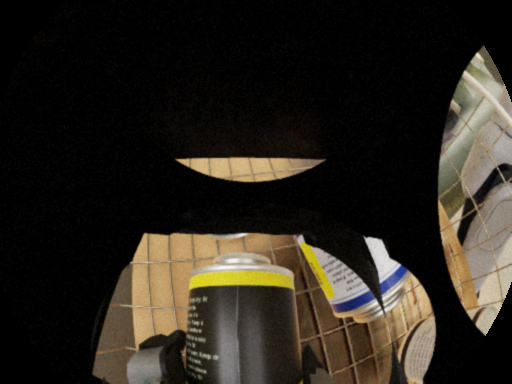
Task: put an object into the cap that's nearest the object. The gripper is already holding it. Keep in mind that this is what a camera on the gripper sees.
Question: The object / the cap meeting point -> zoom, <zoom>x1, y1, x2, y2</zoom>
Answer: <zoom>50, 84, 350, 384</zoom>
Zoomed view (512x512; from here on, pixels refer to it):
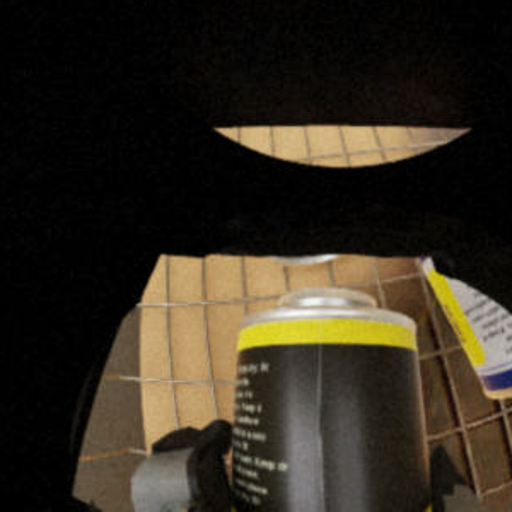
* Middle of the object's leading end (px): (326, 306)
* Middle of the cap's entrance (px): (313, 246)
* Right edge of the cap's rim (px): (362, 236)
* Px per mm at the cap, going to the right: 2.3
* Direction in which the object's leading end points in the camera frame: [-0.04, -0.75, 0.66]
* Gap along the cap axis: 27 mm
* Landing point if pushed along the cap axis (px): (314, 246)
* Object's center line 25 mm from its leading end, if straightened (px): (339, 366)

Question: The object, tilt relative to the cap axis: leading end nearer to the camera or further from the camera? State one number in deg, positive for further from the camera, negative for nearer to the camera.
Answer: 8

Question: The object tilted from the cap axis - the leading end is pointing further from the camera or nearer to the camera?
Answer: Further

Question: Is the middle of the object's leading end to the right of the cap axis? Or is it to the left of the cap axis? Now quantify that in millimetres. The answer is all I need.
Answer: 0 mm

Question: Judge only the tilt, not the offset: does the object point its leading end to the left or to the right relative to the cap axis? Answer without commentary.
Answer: Right

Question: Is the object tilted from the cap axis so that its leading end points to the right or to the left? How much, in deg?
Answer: 11° right
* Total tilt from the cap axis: 13°
